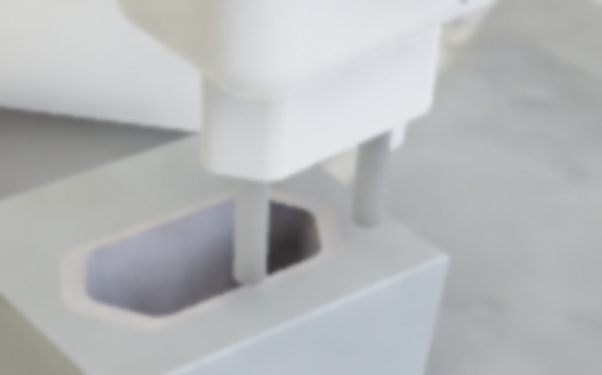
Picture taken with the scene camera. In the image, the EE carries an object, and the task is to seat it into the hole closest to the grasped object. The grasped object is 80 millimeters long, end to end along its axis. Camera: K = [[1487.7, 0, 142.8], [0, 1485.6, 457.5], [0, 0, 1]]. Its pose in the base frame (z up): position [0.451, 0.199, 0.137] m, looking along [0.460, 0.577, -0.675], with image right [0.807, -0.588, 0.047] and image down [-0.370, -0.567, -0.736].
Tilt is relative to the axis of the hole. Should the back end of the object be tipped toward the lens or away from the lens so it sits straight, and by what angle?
Away from the lens, 4°
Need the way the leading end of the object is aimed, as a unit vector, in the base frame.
[0.10, 0.00, -1.00]
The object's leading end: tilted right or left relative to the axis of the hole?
right
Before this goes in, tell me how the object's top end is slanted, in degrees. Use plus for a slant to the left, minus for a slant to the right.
+4°
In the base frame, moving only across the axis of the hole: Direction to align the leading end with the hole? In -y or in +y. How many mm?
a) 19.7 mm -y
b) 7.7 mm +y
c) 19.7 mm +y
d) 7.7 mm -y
b
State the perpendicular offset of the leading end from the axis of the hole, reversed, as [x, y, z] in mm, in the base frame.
[-10.0, 7.7, 0.0]
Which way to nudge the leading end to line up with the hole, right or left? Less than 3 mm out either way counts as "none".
left
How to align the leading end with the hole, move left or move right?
left
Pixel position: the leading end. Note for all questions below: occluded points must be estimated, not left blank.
(309,246)
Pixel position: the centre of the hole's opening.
(204,253)
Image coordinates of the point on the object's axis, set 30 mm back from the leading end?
(323,21)
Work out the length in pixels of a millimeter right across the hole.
8.2
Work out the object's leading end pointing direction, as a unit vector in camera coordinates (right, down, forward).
[0.03, 0.70, 0.71]
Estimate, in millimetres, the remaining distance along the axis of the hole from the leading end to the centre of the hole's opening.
1.8 mm
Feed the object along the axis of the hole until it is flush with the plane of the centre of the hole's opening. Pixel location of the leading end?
(307,258)
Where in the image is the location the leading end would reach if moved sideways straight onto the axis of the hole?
(205,241)
